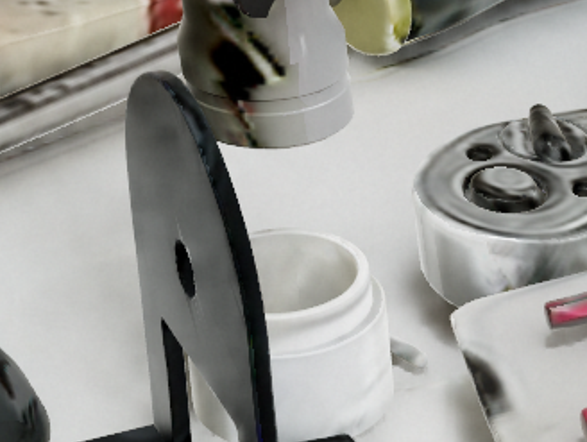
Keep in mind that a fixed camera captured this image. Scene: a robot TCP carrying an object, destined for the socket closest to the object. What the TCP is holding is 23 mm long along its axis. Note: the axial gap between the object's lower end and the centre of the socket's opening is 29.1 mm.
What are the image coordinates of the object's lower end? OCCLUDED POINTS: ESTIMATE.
[272, 118]

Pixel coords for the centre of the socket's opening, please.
[279, 271]

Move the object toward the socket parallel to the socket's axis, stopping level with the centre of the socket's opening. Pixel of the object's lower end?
[285, 318]

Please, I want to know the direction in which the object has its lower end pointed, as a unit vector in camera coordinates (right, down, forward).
[0.09, 0.88, 0.46]

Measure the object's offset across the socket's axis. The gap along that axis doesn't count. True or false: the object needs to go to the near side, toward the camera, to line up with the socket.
False

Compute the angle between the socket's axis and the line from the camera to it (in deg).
60°
